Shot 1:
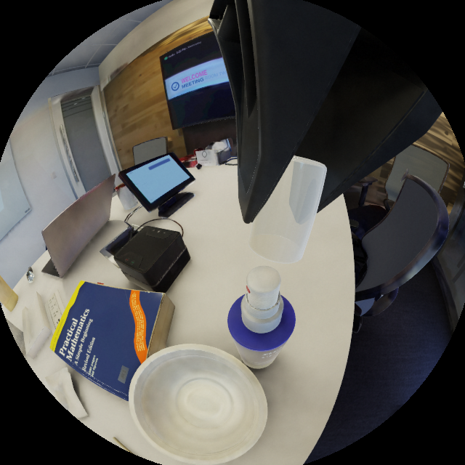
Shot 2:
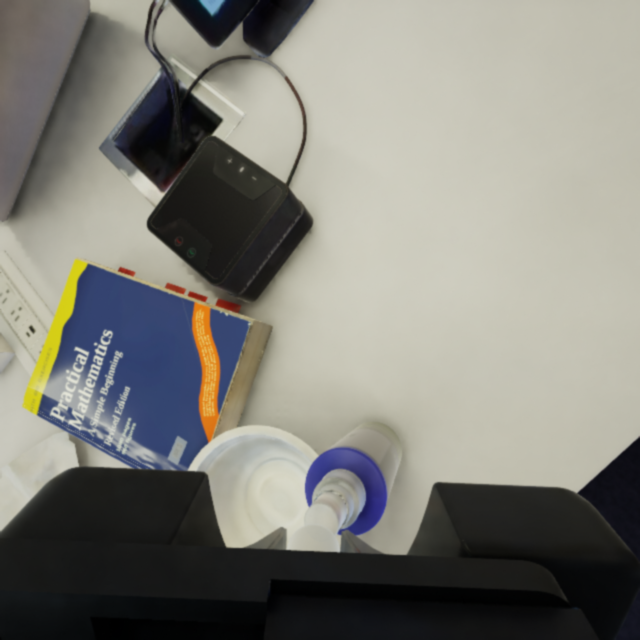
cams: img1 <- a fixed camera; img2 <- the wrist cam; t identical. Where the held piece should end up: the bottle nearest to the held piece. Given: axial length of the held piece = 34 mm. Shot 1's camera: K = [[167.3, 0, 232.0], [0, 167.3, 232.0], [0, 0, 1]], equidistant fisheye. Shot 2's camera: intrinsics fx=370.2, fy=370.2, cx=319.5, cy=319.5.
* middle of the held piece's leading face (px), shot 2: [313, 553]
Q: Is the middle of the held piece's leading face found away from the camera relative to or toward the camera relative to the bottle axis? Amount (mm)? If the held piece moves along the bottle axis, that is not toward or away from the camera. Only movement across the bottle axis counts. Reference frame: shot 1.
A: 1.4 mm toward
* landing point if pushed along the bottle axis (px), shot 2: [327, 531]
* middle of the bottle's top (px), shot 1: [263, 278]
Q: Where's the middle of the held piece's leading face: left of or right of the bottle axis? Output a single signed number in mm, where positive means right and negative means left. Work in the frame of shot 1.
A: +4.5
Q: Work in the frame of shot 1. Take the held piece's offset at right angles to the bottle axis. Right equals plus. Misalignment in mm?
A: 4.5 mm
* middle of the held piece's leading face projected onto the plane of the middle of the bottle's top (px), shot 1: [272, 280]
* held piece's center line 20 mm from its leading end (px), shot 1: [288, 197]
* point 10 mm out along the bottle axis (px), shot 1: [264, 264]
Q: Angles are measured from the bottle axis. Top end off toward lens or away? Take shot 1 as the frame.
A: away
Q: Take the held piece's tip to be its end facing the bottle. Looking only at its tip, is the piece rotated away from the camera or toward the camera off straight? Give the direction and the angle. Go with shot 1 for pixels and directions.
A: Toward the camera, 14°
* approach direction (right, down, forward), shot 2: [0.28, 0.14, 0.95]
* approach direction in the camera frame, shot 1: [0.11, 0.79, 0.60]
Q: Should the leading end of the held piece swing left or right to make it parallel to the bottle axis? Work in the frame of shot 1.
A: right
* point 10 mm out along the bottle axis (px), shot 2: [314, 531]
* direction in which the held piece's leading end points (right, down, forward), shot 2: [0.00, 0.26, 0.97]
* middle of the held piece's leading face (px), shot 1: [275, 246]
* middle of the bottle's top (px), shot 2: [320, 523]
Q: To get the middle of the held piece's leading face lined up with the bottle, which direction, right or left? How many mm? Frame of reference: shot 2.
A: 3.2 mm left
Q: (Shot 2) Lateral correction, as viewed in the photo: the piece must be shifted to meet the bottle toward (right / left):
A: Left
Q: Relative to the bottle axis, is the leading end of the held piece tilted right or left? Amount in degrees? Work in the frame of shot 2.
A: 16° left
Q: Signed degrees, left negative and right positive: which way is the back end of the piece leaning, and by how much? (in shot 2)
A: +16°
